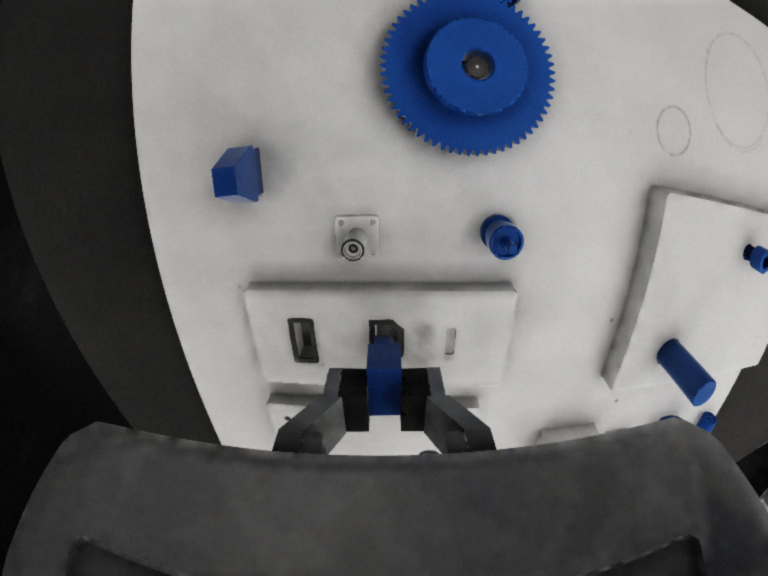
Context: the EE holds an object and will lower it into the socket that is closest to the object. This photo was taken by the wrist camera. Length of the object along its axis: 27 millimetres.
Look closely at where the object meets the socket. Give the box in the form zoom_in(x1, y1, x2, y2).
zoom_in(310, 310, 430, 430)
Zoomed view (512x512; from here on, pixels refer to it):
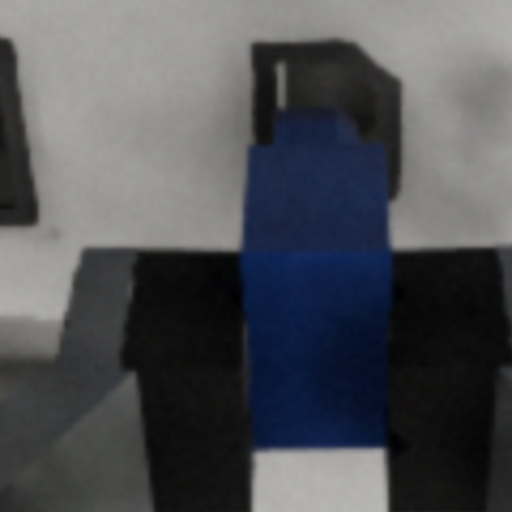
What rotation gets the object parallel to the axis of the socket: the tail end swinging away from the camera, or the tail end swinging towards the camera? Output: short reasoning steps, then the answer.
If it were straight, the object would be seen about 36° from end-on
It's seen about 32° from end-on
Its tail end leans 36 - 32 = 4° towards the camera, so its leading end points away from the camera
Answer: away
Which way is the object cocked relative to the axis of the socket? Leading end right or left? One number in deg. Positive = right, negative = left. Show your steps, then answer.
Leading end at (319, 182)
20 mm back along its center line: (319, 305)
If it were straight, that would be at (309, 317)
The difference has a component of 8.4 px right
At about 11.6 px/mm, that's 8.4 / 11.6 = 0.7 mm
Its tail end leans asin(0.7 / 20) = 2° that way, so its leading end points left
Answer: -2
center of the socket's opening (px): (326, 140)
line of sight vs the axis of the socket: 34°
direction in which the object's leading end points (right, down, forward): [0.00, -0.37, 0.93]
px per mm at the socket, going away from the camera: 8.1
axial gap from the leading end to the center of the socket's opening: 7.2 mm
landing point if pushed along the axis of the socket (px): (321, 141)
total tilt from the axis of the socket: 4°
